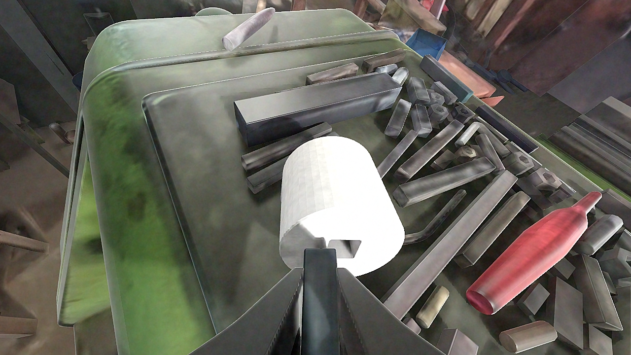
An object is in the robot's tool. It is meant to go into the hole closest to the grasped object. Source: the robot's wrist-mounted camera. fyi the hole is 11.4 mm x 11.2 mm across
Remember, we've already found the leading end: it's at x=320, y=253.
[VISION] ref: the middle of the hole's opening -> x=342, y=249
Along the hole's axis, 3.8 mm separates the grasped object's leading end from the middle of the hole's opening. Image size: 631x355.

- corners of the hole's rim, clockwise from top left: x=329, y=239, x=362, y=240, x=353, y=258, x=323, y=258
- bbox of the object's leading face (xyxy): [303, 247, 336, 258]
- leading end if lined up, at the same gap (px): x=344, y=259
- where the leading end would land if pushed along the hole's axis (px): x=319, y=242
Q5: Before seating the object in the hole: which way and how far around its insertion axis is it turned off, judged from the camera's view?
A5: counterclockwise 10°
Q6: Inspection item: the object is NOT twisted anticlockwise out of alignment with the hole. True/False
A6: False
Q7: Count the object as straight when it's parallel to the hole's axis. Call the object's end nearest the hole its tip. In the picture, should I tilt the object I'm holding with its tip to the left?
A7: Yes
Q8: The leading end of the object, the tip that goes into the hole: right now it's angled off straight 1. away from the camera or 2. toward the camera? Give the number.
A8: 2
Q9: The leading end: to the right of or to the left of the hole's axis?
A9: left
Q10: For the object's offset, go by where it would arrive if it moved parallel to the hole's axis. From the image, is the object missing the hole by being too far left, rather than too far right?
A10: Yes
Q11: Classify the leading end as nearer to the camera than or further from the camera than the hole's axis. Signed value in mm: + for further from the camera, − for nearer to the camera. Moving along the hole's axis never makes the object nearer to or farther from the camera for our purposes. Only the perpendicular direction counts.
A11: -6
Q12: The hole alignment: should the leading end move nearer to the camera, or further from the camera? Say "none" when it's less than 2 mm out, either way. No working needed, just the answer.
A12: further
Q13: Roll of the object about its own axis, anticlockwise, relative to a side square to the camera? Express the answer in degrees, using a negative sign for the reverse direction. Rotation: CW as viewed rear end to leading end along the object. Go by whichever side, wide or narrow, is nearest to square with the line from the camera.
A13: 0
